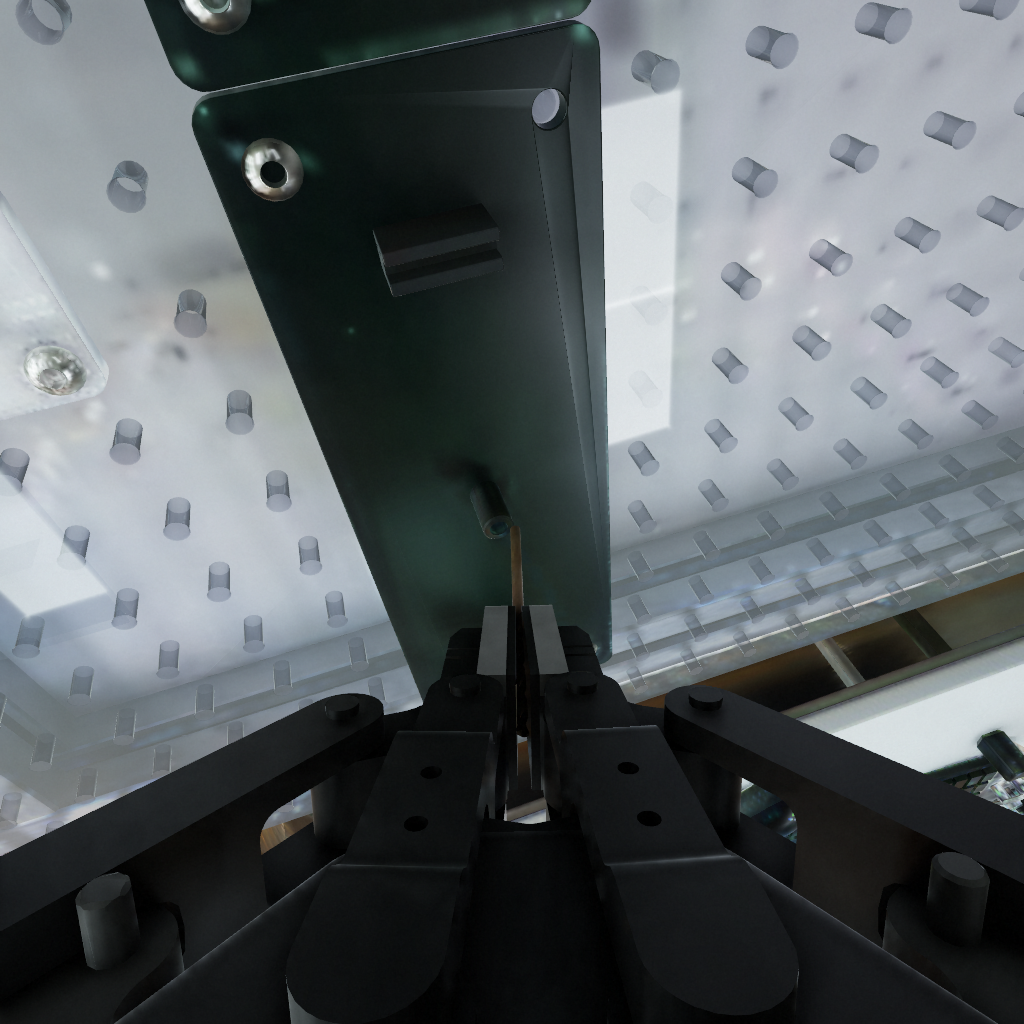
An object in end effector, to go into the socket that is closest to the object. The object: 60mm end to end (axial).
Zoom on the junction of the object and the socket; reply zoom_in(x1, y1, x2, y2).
zoom_in(450, 500, 570, 620)
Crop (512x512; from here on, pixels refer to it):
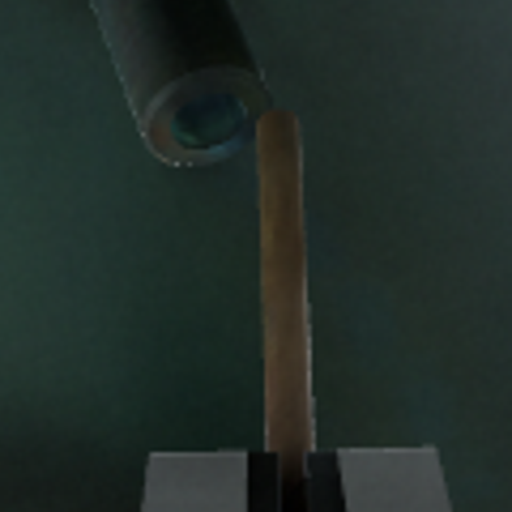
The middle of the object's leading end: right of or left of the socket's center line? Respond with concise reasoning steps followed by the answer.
Leading end at (278, 122), socket at (208, 121)
Gap along the axis ≈ 0.7 mm
Pushed straight in, it lands at (274, 114)
Its miss has a component of 63.8 px right
Scale that way ≈ 16.98 px/mm
Offset = 63.8 / 16.98 = 3.8 mm
Answer: right
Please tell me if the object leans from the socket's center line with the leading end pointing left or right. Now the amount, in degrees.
right, 13°
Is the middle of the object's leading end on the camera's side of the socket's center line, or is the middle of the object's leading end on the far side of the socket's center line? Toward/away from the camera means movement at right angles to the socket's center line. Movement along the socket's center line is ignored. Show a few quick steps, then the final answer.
Leading end at (278, 122), socket at (208, 121)
Gap along the axis ≈ 0.7 mm
Pushed straight in, it lands at (274, 114)
Its miss has a component of 19.0 px away from the camera
Scale that way ≈ 11.57 px/mm
Offset = 19.0 / 11.57 = 1.6 mm
Answer: far side
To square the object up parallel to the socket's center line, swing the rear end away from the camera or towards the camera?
away
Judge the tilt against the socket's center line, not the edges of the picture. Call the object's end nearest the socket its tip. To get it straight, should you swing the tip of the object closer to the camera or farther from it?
closer
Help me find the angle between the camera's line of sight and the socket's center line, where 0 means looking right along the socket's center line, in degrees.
47°
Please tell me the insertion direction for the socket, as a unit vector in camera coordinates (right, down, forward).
[-0.28, -0.66, 0.69]
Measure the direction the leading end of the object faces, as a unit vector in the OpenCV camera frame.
[-0.02, -0.62, 0.78]
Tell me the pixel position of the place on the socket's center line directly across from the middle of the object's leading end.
(211, 129)
